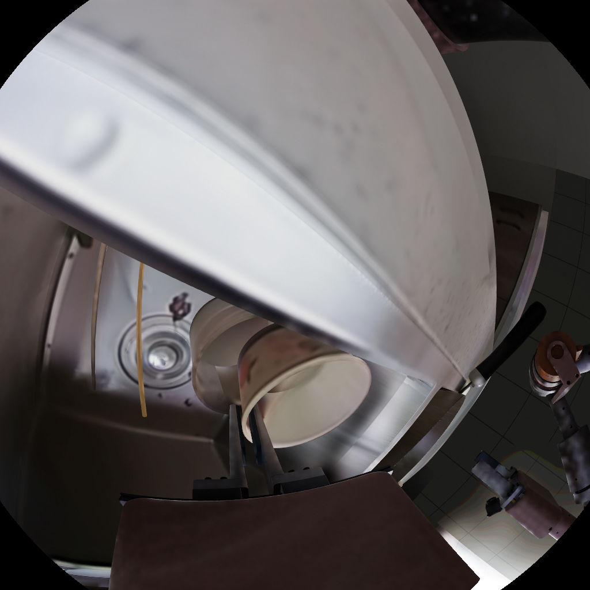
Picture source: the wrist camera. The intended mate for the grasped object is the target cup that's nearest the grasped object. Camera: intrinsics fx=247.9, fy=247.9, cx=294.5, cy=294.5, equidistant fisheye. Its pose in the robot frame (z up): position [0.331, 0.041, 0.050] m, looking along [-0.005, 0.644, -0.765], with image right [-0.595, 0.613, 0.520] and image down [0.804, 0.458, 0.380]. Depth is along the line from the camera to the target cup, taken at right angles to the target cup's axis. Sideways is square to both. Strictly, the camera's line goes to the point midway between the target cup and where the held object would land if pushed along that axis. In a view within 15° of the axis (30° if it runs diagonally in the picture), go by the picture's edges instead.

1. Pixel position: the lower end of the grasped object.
(283, 358)
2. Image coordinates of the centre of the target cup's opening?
(255, 370)
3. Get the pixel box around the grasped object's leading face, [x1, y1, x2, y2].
[237, 319, 325, 390]
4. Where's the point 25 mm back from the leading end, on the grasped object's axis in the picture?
(293, 376)
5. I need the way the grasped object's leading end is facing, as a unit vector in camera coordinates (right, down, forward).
[-0.38, -0.46, 0.80]
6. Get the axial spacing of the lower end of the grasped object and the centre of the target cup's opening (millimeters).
13
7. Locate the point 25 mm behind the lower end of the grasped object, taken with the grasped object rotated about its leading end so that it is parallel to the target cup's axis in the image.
(297, 373)
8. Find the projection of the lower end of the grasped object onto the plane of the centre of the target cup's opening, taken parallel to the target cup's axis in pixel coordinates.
(277, 351)
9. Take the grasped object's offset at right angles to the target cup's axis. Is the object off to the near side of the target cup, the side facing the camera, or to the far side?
near
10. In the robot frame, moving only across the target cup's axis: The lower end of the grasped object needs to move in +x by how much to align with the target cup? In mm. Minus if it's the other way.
29
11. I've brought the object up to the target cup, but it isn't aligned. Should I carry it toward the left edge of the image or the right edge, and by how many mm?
The left edge, 29 mm
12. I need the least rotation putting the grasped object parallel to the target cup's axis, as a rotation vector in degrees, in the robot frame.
[-4, -9, 0]
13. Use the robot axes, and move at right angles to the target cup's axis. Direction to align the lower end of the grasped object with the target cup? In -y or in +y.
-y
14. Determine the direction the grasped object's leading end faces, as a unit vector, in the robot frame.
[-0.15, 0.07, -0.99]
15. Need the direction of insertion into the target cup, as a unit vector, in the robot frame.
[0.00, 0.00, -1.00]
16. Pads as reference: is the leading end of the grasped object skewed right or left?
Left
